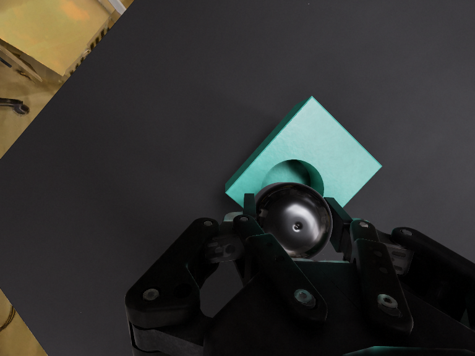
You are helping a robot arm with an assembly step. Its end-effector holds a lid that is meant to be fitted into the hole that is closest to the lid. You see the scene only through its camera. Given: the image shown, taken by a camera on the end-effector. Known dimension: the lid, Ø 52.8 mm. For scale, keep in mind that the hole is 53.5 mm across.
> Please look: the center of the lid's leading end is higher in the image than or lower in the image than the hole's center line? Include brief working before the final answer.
Leading end at (282, 214), hole at (292, 191)
Gap along the axis ≈ 8.0 mm
Pushed straight in, it lands at (279, 211)
Its miss has a component of 20.1 px down in the image
Scale that way ≈ 1.16 px/mm
Offset = 20.1 / 1.16 = 17.3 mm
So: Lower
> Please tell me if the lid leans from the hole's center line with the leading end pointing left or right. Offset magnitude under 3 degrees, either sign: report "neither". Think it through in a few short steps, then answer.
Leading end at (282, 214)
50 mm back along its center line: (296, 226)
If it were straight, that would be at (302, 240)
The difference has a component of 6.5 px left
At about 1.67 px/mm, that's 6.5 / 1.67 = 3.9 mm
Its rear end leans asin(3.9 / 50) = 4° that way, so its leading end points right
So: Right
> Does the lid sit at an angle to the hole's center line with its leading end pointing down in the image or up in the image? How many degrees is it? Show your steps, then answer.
Leading end at (282, 214)
50 mm back along its center line: (296, 226)
If it were straight, that would be at (302, 240)
The difference has a component of 14.3 px up in the image
At about 1.61 px/mm, that's 14.3 / 1.61 = 8.9 mm
Its rear end leans asin(8.9 / 50) = 10° that way, so its leading end points down in the image
So: 10 degrees down
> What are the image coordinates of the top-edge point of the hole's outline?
(293, 159)
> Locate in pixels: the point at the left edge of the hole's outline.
(260, 191)
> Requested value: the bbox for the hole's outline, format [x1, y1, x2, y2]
[260, 159, 324, 222]
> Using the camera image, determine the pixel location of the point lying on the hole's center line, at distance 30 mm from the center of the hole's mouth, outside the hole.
(304, 200)
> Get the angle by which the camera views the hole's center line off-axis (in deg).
20
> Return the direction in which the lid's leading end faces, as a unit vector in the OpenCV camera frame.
[0.03, 0.03, 1.00]
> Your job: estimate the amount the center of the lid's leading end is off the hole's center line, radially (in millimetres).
20.1
